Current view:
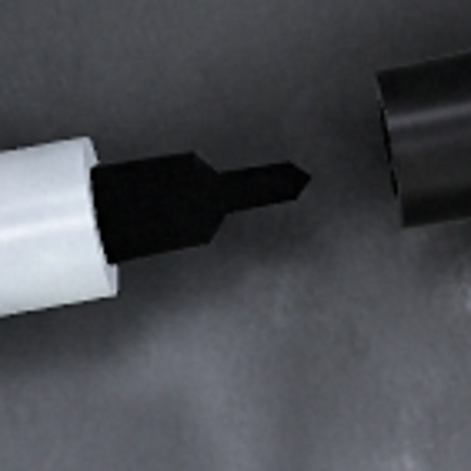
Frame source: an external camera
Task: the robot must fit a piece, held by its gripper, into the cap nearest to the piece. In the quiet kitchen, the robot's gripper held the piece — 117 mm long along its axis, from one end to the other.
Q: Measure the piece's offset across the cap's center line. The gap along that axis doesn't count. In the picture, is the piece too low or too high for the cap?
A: It's too low in the picture.
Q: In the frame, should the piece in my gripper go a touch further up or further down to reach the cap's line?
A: up
